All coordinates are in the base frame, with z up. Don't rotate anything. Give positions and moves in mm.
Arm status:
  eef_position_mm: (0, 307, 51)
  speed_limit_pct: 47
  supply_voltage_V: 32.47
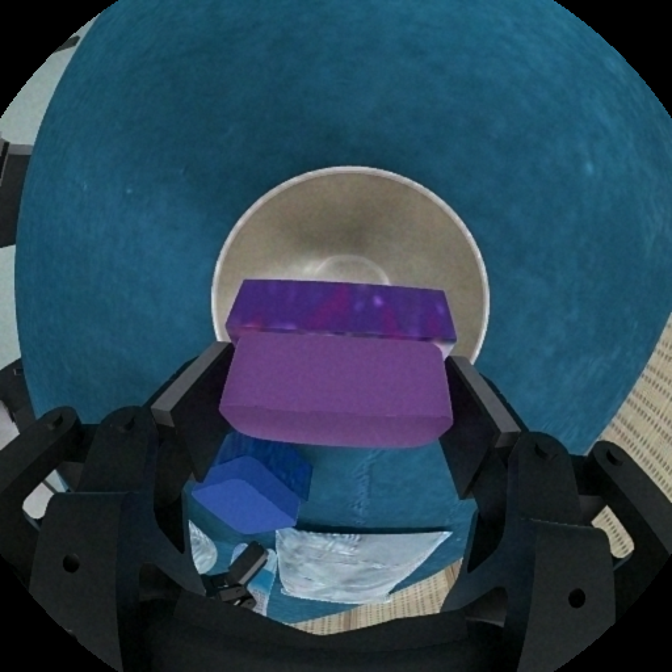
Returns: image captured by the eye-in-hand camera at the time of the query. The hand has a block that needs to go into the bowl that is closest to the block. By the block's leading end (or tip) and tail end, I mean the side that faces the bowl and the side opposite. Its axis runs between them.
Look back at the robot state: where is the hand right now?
(0, 307, 51)
